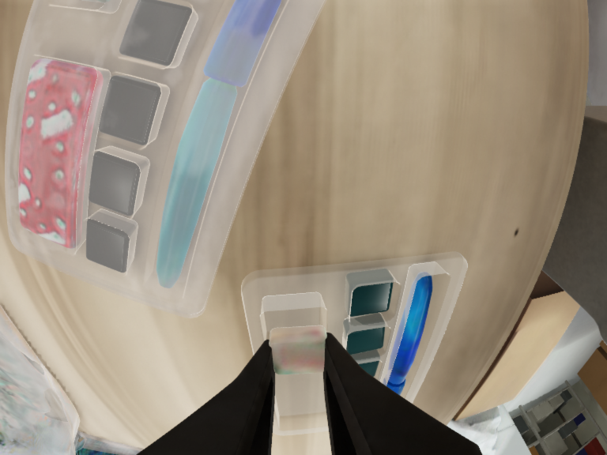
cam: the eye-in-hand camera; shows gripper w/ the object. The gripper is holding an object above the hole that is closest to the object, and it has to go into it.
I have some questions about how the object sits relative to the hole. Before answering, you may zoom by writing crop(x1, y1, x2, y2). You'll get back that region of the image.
crop(240, 220, 400, 380)
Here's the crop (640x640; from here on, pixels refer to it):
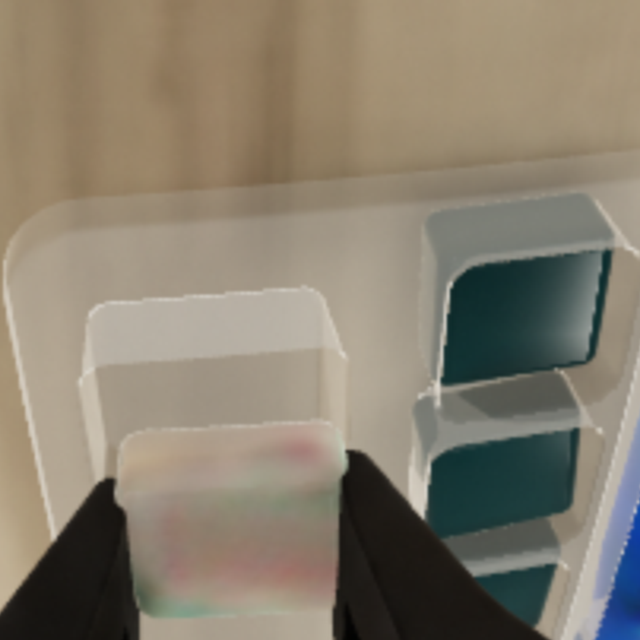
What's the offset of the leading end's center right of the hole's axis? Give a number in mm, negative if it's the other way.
1.2
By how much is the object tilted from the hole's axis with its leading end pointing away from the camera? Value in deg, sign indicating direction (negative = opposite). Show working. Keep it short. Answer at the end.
If it were straight, the object would be seen about 49° from end-on
It's seen about 43° from end-on
Its tail end leans 49 - 43 = 6° towards the camera, so its leading end points away from the camera
Answer: 6
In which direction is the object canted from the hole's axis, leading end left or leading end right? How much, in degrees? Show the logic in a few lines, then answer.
Leading end at (236,488)
10 mm back along its center line: (237,561)
If it were straight, that would be at (247,567)
The difference has a component of 8.3 px left
At about 10.96 px/mm, that's 8.3 / 10.96 = 0.8 mm
Its tail end leans asin(0.8 / 10) = 5° that way, so its leading end points right
Answer: Right, 5°
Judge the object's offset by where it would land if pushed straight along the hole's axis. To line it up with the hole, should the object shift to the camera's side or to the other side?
the other side
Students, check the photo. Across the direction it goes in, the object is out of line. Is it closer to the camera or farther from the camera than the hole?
Closer
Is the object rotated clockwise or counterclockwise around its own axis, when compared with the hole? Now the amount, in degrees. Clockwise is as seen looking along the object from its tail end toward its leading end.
Counterclockwise, 2°
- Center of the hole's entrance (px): (218,446)
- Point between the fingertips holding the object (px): (232,510)
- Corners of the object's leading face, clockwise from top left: (119,422), (339,409), (342,545), (142,556)
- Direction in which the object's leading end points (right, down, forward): [-0.03, -0.35, 0.93]
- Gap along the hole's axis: 14.8 mm
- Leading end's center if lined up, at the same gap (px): (231,547)
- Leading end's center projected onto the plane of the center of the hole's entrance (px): (222,385)
